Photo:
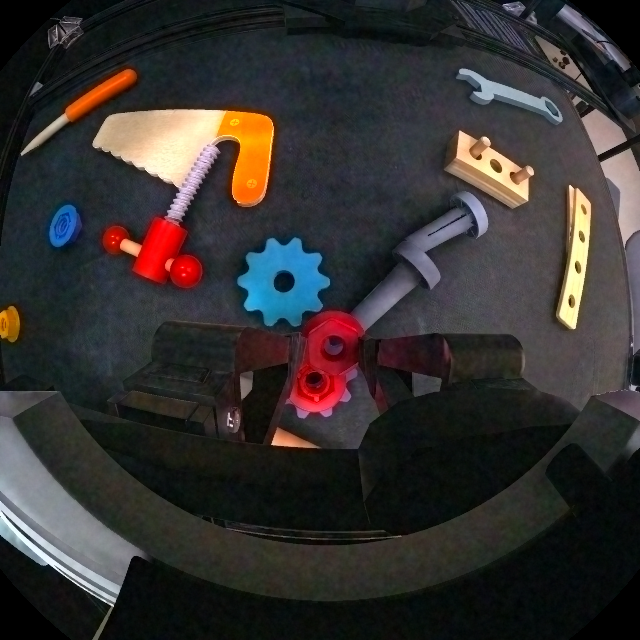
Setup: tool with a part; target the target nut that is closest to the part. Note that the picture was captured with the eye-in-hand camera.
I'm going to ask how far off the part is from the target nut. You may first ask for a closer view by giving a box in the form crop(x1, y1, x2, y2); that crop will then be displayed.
crop(210, 250, 430, 470)
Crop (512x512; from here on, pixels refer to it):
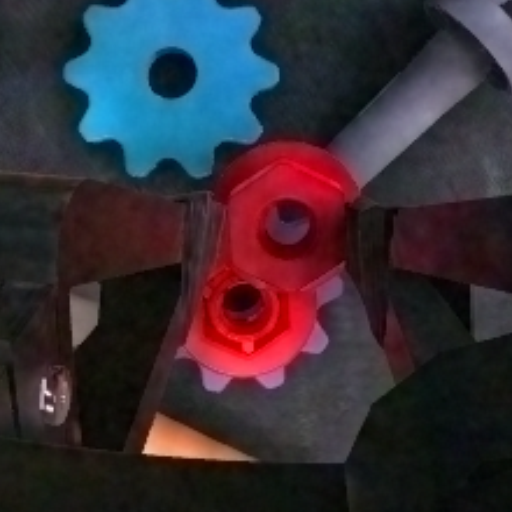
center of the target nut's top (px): [244, 309]
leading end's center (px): [286, 217]
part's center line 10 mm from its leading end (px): [287, 226]
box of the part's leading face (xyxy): [209, 140, 363, 291]
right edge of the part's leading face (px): [363, 218]
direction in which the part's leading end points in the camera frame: [0.04, -0.10, 0.99]

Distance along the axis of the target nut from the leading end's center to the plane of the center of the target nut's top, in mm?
Can't tell exactly when looking along the axis: roughly 0 to 15 mm. A side view would settle it.
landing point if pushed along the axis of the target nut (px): [284, 216]

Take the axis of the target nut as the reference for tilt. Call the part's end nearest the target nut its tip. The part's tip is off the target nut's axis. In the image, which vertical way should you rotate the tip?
Down

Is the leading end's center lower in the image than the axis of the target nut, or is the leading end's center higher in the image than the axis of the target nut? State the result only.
higher

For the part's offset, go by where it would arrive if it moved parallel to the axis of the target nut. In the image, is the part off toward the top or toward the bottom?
Top

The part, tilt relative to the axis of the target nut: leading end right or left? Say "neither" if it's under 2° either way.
right

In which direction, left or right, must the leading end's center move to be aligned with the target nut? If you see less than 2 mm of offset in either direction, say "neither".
left

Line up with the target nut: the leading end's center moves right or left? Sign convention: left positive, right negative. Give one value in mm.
9.2
